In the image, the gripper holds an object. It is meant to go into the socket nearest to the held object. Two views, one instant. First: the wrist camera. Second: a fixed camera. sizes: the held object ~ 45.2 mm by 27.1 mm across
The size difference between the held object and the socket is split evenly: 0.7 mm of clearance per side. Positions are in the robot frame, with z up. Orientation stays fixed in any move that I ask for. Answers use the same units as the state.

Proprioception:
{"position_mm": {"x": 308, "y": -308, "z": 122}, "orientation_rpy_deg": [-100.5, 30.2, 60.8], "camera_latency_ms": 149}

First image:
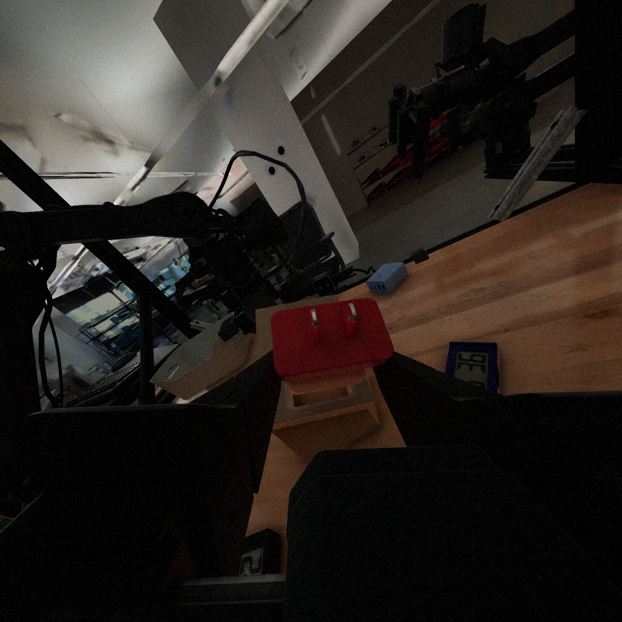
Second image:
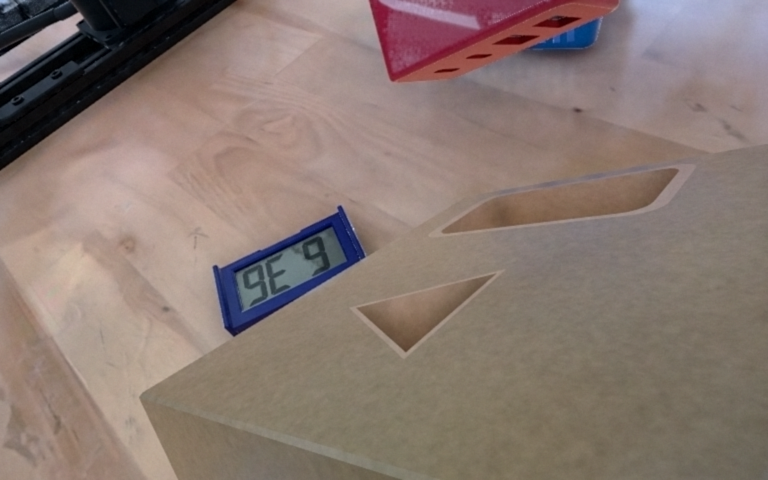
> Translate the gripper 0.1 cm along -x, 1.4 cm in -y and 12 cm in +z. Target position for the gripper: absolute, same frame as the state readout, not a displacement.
{"x": 307, "y": -322, "z": 242}
